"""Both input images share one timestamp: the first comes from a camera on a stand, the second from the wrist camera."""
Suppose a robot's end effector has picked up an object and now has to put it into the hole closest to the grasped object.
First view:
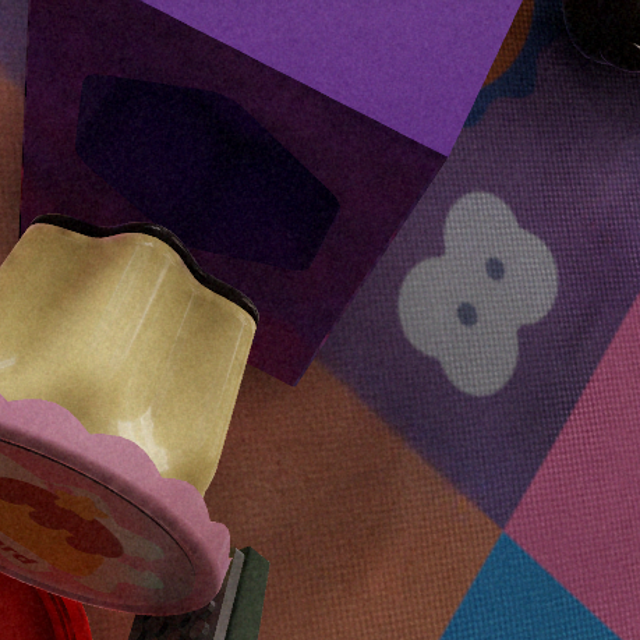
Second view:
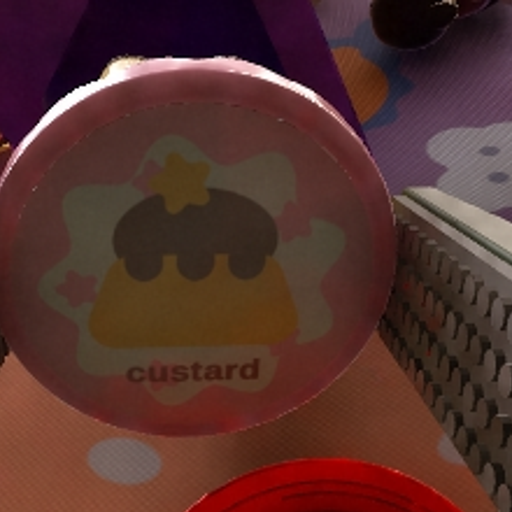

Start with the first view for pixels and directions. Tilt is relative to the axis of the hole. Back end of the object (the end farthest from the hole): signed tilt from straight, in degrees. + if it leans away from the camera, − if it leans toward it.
-7°
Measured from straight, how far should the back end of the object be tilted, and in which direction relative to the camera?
7°, away from the camera
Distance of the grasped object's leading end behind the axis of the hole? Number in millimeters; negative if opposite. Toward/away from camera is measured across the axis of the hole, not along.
-1
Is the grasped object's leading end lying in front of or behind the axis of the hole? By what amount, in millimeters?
1 mm in front
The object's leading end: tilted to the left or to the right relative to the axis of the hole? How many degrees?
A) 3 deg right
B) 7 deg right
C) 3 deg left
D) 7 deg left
C
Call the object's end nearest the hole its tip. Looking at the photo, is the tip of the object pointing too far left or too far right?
It's pointing too far left.
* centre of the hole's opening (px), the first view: x=201, y=178
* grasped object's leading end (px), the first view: x=140, y=290
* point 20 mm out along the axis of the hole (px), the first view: x=147, y=275
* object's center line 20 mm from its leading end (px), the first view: x=92, y=394
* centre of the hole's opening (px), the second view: x=171, y=105
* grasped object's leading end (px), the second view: x=177, y=163
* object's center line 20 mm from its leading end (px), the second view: x=184, y=214
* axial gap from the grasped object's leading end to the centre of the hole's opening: 23 mm
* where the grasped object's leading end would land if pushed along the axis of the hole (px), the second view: x=170, y=102
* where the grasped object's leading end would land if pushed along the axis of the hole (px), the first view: x=203, y=177
